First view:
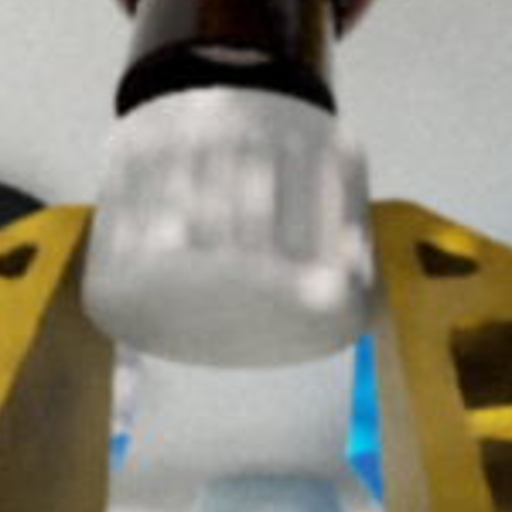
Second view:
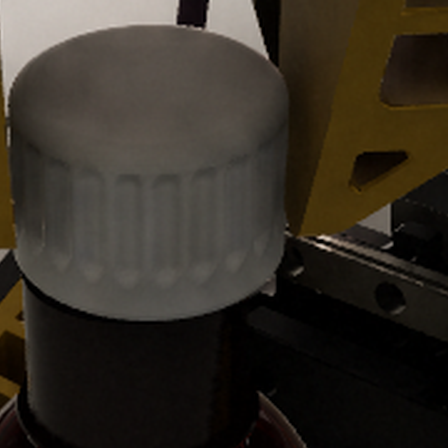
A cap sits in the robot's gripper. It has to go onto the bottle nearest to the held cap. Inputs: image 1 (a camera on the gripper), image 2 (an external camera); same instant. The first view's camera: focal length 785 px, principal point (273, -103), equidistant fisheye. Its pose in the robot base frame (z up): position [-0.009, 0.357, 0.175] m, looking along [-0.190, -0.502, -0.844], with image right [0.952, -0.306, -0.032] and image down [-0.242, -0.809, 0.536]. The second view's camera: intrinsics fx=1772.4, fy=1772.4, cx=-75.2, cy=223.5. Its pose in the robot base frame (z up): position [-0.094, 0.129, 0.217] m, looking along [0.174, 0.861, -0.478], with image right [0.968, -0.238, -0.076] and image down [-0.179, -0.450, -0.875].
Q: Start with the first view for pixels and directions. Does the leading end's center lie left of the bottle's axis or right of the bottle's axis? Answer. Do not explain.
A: Right
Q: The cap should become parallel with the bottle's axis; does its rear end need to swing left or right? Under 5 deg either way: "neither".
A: neither
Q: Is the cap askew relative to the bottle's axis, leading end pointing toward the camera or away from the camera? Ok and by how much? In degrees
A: Toward, 5 deg
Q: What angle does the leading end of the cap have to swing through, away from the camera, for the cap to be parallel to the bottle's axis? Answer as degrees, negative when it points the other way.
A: 5
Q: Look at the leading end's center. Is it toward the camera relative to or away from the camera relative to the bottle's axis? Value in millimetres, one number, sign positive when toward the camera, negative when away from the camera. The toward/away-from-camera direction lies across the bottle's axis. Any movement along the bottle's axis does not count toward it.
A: -2.9
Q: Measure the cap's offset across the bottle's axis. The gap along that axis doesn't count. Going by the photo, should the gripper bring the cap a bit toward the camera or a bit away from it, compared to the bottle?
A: A bit toward the camera, 2.9 mm.
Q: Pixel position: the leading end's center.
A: (236, 167)
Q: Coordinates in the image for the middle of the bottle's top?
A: (225, 117)
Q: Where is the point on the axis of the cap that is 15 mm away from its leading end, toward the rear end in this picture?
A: (228, 287)
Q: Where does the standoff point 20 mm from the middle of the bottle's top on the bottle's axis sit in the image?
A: (210, 266)
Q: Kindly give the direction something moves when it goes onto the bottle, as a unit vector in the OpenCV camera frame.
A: [0.03, -0.54, 0.84]
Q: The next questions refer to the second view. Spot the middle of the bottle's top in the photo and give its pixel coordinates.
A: (133, 264)
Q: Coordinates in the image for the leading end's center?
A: (147, 240)
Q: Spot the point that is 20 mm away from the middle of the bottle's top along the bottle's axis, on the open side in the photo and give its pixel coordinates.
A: (130, 104)
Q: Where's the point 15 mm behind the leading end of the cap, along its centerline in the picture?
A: (147, 123)
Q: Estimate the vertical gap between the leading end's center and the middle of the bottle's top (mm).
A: 4.8 mm
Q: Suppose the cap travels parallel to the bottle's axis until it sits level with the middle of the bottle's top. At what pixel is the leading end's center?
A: (148, 277)
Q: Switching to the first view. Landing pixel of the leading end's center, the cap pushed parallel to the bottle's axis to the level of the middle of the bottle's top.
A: (238, 135)
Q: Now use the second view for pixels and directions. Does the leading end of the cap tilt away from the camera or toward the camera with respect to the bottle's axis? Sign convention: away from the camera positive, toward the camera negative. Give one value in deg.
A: 5
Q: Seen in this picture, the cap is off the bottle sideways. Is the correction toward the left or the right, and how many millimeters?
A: Toward the left, 1.6 mm
